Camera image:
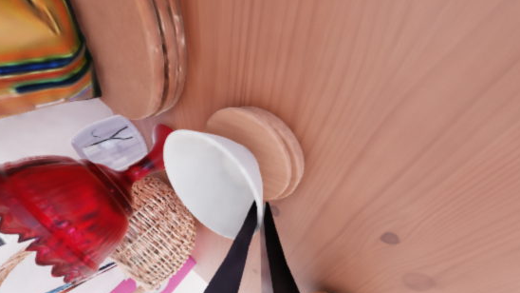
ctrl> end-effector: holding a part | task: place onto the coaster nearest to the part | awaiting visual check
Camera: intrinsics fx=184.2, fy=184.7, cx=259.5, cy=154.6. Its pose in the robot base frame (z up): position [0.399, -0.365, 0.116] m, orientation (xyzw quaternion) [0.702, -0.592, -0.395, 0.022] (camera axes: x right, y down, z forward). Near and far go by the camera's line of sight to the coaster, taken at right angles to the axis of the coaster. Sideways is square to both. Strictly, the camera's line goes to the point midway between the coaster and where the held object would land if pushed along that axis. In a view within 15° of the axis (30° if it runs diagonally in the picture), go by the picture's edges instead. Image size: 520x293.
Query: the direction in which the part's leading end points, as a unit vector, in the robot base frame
[-0.08, 0.02, -1.00]

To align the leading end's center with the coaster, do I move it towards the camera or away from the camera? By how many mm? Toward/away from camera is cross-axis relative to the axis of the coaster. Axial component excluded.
2 mm towards

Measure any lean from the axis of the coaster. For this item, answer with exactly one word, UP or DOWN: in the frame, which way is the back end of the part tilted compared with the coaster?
UP

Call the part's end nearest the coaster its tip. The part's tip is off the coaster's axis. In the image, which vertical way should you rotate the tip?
Up

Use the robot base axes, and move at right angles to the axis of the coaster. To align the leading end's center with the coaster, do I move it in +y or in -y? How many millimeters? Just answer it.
0 mm

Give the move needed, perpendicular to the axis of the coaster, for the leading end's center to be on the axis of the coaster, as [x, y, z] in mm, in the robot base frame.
[2.3, 0.0, 0.0]

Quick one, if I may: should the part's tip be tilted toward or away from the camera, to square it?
Toward

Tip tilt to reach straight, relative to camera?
4° toward the camera.

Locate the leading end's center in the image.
(239, 164)

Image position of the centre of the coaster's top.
(241, 160)

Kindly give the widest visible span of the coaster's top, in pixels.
105

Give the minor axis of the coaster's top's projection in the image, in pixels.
66

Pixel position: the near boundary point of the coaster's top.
(271, 133)

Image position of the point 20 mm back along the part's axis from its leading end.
(223, 176)

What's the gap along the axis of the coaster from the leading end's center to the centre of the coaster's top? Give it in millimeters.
3 mm

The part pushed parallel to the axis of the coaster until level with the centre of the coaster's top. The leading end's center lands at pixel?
(241, 162)

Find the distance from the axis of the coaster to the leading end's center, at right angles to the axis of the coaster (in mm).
2
